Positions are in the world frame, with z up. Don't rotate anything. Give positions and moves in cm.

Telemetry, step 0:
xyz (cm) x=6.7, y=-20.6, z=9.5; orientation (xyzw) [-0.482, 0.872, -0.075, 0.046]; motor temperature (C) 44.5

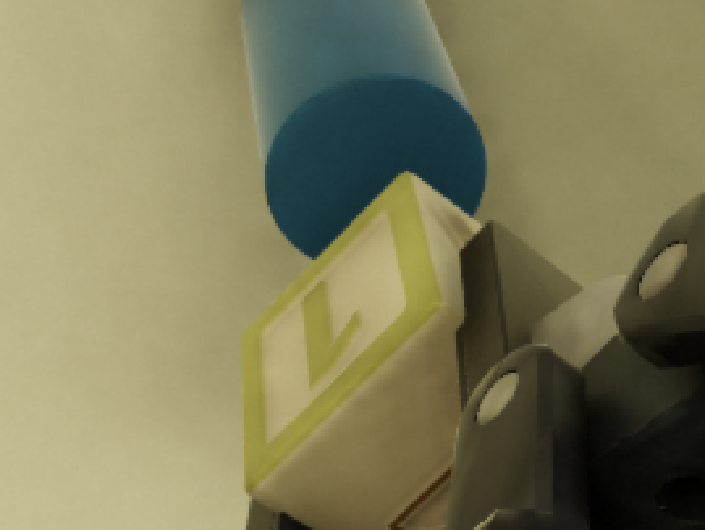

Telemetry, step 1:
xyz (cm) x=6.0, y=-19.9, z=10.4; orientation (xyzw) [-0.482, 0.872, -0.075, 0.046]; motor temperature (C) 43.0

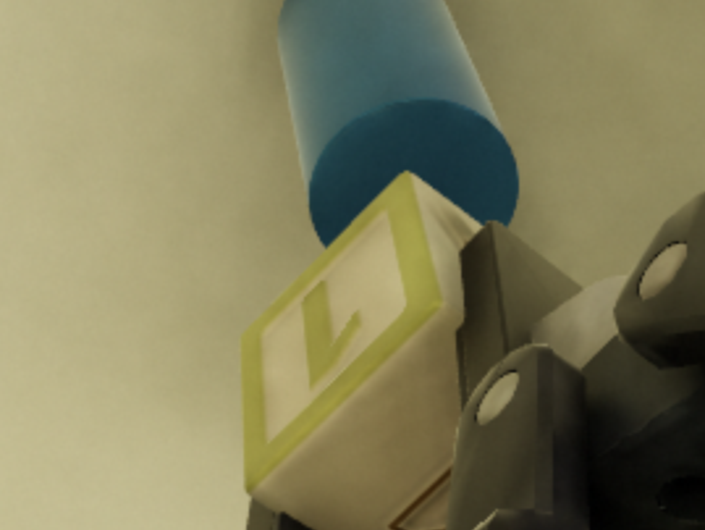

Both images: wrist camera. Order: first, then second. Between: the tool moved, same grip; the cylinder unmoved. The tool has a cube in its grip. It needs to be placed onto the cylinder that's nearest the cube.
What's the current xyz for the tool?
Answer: x=6.0, y=-19.9, z=10.4
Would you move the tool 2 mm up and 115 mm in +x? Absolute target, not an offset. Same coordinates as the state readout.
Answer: x=17.5, y=-19.9, z=10.6
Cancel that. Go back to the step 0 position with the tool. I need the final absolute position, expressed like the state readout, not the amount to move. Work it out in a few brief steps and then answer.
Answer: Now at x=6.0, y=-19.9, z=10.4
Move by x=0.7, y=-0.7, z=-0.9
x: 6.0 + 0.7 = 6.7
y: -19.9 - 0.7 = -20.6
z: 10.4 - 0.9 = 9.5
Answer: x=6.7, y=-20.6, z=9.5
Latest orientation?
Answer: [-0.482, 0.872, -0.075, 0.046]
